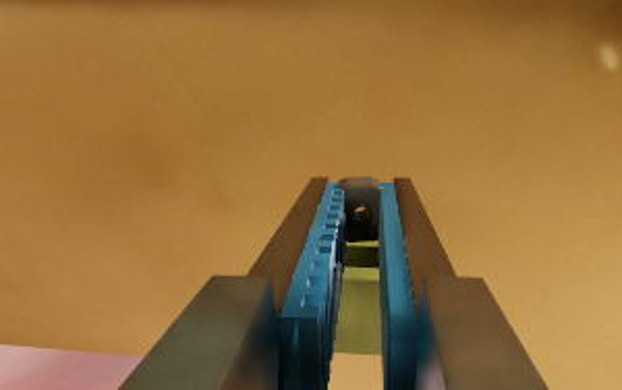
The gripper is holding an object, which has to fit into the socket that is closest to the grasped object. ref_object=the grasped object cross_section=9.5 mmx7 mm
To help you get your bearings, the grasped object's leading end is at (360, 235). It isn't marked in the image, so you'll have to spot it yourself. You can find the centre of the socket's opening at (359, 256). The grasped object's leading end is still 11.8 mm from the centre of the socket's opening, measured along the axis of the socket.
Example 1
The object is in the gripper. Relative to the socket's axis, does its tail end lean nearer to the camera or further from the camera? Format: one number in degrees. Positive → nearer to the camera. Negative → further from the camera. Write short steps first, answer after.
If it were straight, the object would be seen about 51° from end-on
It's seen about 64° from end-on
Its tail end leans 64 - 51 = 13° further from the camera, so its leading end points nearer to the camera
Answer: -13

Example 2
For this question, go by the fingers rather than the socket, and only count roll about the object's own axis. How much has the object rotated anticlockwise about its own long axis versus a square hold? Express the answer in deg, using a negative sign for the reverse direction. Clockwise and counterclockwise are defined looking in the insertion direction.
8

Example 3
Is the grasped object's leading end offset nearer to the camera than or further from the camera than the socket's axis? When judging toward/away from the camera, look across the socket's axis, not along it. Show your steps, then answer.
Leading end at (360, 235), socket at (359, 256)
Gap along the axis ≈ 11.8 mm
Pushed straight in, it lands at (359, 275)
Its miss has a component of 19.1 px nearer to the camera
Scale that way ≈ 2.9 px/mm
Offset = 19.1 / 2.9 = 6.6 mm
Answer: nearer
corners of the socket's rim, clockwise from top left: (339, 244), (380, 246), (379, 268), (336, 266)
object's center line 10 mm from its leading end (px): (360, 192)
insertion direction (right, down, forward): [-0.03, 0.84, 0.54]
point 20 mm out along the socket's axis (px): (360, 187)
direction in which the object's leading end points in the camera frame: [0.00, 0.94, 0.33]
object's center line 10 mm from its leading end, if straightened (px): (361, 197)
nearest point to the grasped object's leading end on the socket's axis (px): (359, 217)
